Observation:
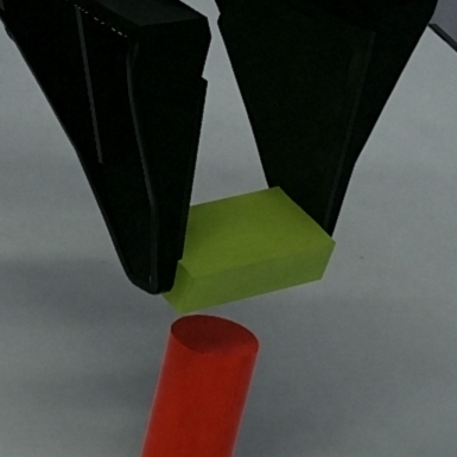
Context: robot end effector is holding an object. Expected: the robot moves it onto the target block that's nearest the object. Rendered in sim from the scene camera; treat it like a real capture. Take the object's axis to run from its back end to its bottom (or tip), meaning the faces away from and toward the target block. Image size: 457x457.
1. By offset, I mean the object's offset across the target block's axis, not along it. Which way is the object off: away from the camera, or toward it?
away

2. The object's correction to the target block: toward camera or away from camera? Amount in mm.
Toward camera, 1.4 mm.

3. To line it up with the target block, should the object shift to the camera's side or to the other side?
the camera's side

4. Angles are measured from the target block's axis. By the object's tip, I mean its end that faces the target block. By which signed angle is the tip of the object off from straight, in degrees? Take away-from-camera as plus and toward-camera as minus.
+11°

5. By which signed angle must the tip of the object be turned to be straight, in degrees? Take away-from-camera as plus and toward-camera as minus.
-11°

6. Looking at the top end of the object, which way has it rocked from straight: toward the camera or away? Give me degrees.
Toward the camera, 11°

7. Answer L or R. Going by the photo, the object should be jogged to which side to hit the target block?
R

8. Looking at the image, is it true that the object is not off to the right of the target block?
Yes

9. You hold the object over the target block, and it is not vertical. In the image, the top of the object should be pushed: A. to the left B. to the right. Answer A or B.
A

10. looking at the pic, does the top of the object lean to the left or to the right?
right

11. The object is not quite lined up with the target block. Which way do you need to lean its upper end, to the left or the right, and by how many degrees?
To the left, 6°
